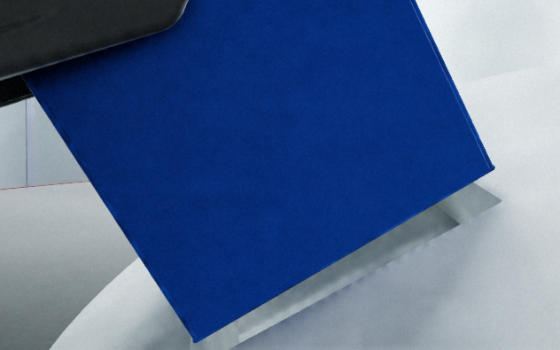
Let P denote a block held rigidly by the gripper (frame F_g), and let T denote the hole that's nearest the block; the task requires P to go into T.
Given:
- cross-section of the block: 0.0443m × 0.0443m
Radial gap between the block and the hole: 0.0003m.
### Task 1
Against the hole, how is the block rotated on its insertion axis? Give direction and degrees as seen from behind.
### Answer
Anticlockwise 4°
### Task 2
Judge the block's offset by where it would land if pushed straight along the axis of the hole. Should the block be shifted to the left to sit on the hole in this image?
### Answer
Yes
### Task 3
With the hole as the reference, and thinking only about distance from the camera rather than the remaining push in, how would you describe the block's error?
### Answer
Further from the camera than the target
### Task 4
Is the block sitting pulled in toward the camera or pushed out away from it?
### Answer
Pushed out away from the camera, 0.9 mm.
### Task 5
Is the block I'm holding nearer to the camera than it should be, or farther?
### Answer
It's farther than it should be.
